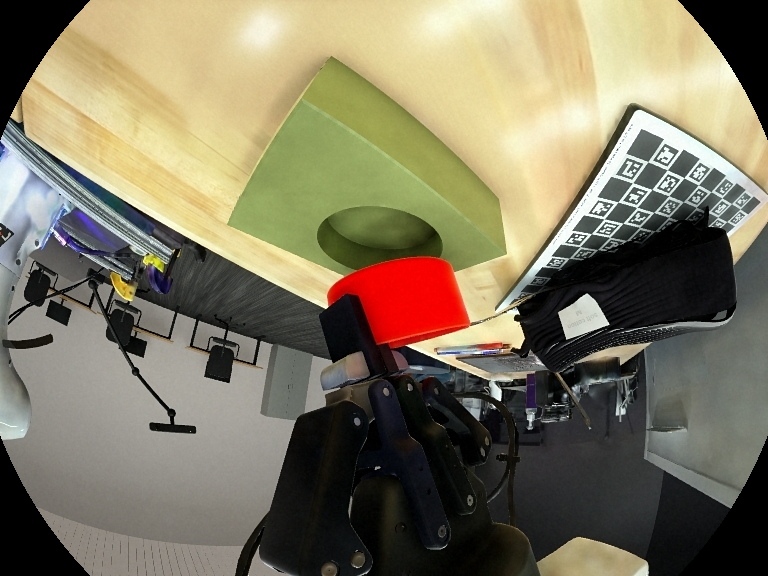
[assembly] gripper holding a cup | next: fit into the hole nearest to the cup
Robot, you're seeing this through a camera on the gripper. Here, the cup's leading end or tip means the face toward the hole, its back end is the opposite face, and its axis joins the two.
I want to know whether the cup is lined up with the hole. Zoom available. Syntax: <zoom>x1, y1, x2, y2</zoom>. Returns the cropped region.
<zoom>280, 130, 560, 410</zoom>
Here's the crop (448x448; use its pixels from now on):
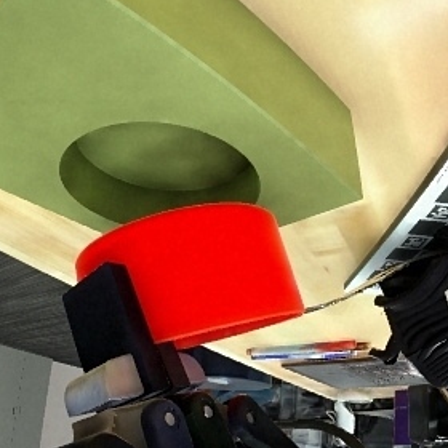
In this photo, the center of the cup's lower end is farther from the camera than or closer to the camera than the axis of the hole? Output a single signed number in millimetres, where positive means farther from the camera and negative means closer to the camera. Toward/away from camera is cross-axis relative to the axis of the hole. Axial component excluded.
2.4
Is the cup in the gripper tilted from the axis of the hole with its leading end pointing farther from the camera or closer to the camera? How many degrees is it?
8° closer
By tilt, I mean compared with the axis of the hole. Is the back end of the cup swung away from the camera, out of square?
Yes
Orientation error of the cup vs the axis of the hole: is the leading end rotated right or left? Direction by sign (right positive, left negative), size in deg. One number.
-19
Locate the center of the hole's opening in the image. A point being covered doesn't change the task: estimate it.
(158, 187)
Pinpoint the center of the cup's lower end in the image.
(174, 241)
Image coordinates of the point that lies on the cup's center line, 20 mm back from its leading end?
(188, 297)
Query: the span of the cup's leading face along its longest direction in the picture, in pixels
200
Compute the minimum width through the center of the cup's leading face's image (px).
56
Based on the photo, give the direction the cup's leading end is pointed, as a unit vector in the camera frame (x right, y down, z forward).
[-0.22, -0.94, 0.25]
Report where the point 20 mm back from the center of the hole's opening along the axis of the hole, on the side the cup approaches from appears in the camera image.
(152, 236)
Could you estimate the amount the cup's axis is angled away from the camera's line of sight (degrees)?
74
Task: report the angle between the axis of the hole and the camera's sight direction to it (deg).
59
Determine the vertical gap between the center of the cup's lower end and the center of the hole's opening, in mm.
19.7
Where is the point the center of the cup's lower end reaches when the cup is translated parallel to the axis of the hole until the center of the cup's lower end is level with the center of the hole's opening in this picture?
(179, 193)
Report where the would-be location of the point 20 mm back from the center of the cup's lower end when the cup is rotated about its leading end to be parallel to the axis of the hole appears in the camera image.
(169, 296)
